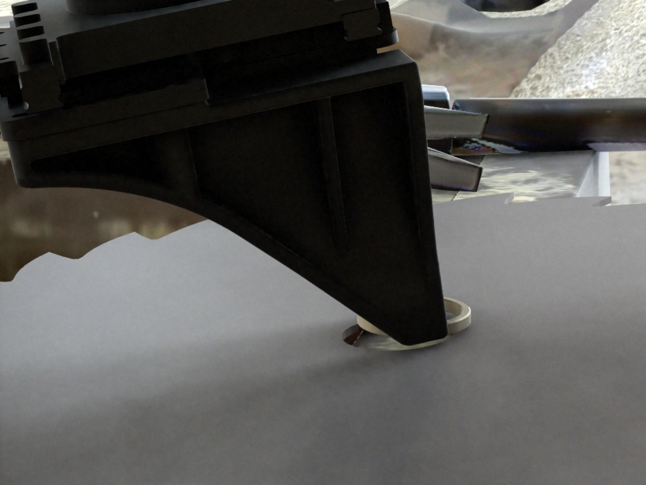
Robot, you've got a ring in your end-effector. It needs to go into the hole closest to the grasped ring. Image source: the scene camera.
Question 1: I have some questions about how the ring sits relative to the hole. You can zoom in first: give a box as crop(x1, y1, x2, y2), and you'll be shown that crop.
crop(270, 190, 550, 470)
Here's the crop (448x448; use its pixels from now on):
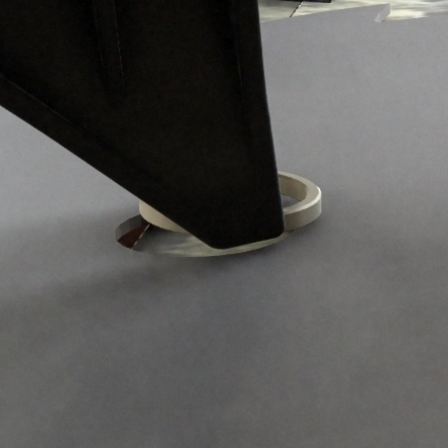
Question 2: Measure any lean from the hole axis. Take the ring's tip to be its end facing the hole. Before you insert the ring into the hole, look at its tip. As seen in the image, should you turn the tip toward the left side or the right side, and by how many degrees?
The right side, 3 degrees
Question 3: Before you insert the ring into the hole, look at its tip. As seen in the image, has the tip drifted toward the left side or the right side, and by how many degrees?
The left side, 3 degrees
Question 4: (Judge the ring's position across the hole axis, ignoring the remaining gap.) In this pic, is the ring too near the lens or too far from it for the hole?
Too far
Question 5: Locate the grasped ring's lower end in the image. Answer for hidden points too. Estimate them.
(230, 210)
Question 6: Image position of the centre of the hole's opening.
(205, 228)
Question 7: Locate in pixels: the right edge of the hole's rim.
(297, 223)
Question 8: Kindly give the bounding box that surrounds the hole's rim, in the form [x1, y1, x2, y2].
[114, 202, 296, 257]
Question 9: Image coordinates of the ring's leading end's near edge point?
(232, 237)
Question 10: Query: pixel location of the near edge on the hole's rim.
(206, 256)
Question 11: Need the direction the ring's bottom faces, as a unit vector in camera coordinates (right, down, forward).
[0.01, 0.97, 0.25]
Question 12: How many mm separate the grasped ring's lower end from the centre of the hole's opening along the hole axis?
1.6 mm
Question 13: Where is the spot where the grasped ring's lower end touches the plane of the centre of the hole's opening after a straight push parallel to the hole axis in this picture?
(230, 219)
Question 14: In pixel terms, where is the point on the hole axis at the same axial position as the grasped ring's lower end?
(204, 219)
